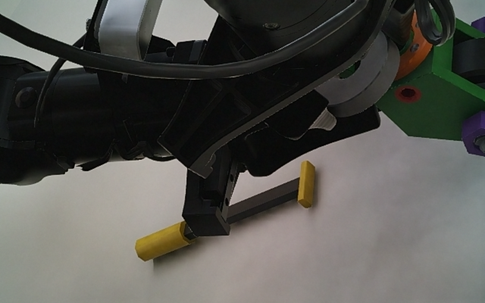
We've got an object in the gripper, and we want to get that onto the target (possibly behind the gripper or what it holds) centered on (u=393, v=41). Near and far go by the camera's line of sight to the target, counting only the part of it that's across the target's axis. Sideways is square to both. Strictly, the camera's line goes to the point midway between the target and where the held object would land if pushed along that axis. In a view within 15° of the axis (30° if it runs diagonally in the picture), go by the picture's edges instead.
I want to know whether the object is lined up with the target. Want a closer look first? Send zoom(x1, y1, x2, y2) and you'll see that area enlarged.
zoom(205, 0, 485, 280)
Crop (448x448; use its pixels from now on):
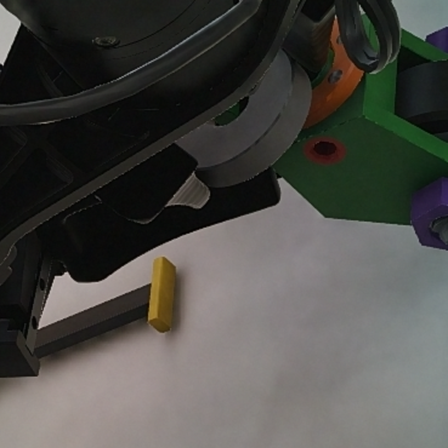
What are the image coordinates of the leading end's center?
(247, 123)
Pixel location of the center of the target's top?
(301, 67)
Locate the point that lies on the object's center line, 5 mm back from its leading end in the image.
(237, 114)
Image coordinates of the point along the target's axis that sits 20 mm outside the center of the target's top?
(263, 27)
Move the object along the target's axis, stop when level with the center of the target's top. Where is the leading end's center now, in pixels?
(255, 131)
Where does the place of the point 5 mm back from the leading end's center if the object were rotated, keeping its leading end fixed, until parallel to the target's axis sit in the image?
(237, 114)
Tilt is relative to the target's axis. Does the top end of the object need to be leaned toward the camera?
No
